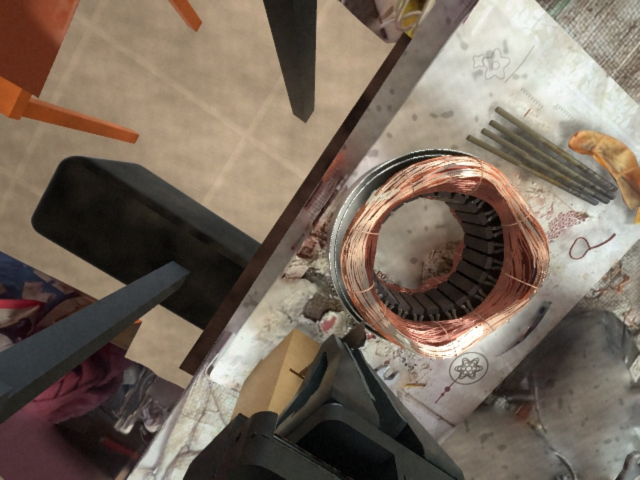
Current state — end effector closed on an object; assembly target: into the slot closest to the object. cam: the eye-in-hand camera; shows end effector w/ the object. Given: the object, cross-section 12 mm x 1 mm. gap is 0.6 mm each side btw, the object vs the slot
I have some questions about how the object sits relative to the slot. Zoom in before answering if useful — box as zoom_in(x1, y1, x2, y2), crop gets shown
zoom_in(260, 340, 360, 440)
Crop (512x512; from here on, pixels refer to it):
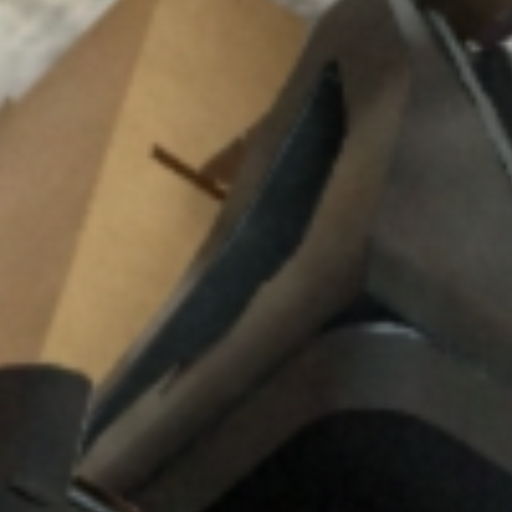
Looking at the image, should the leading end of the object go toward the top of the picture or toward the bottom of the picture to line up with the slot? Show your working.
Leading end at (236, 187), slot at (191, 175)
Gap along the axis ≈ 5.7 mm
Pushed straight in, it lands at (212, 208)
Its miss has a component of 39.1 px toward the bottom of the picture
Scale that way ≈ 7.9 px/mm
Offset = 39.1 / 7.9 = 4.9 mm
So: up
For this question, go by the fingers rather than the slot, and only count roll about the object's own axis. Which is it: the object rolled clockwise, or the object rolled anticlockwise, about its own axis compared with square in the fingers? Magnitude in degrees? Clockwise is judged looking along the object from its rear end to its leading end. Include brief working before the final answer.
Across its leading end, its midline runs from (198, 171) to (274, 203)
Square in the fingers, that would run from (199, 164) to (273, 210)
So it's rolled about 10° anticlockwise
So: 10° anticlockwise
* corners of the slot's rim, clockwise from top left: (153, 143), (231, 194), (228, 207), (149, 156)
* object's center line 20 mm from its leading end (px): (326, 110)
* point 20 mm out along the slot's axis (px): (277, 98)
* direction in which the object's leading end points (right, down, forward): [-0.58, 0.69, 0.42]
